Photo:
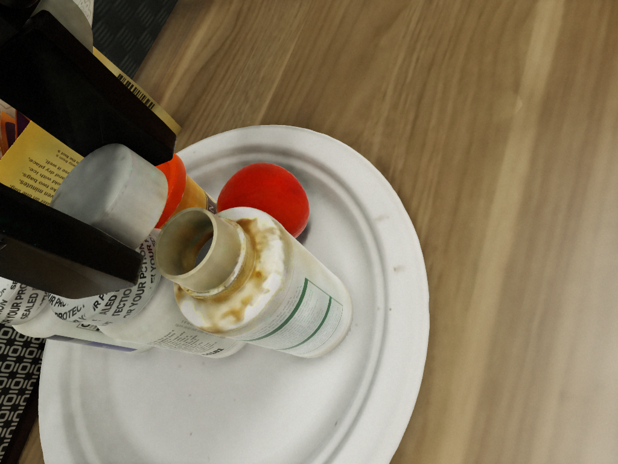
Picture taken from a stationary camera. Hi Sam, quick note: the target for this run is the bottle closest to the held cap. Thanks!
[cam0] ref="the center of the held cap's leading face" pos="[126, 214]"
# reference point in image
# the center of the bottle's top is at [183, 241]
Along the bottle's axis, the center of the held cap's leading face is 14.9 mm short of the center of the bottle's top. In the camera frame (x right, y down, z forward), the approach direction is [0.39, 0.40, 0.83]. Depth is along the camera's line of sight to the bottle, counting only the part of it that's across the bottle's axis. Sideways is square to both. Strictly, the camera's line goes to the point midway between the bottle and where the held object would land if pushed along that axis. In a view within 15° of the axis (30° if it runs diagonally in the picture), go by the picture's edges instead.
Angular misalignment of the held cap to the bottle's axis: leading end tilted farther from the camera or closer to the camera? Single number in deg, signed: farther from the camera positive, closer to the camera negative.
-5
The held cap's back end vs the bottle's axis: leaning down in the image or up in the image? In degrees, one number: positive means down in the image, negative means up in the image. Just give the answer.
-1
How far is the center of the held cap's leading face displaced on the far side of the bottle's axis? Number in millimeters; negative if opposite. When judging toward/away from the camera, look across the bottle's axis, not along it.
5.8
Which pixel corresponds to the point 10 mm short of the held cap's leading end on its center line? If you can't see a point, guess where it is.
[90, 192]
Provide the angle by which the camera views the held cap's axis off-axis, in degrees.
61°
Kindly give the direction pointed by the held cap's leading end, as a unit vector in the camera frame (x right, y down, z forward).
[0.44, 0.45, 0.78]
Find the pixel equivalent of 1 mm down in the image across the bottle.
3.7
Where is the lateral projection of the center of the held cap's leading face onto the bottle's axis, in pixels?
[142, 218]
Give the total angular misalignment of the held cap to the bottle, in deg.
5°
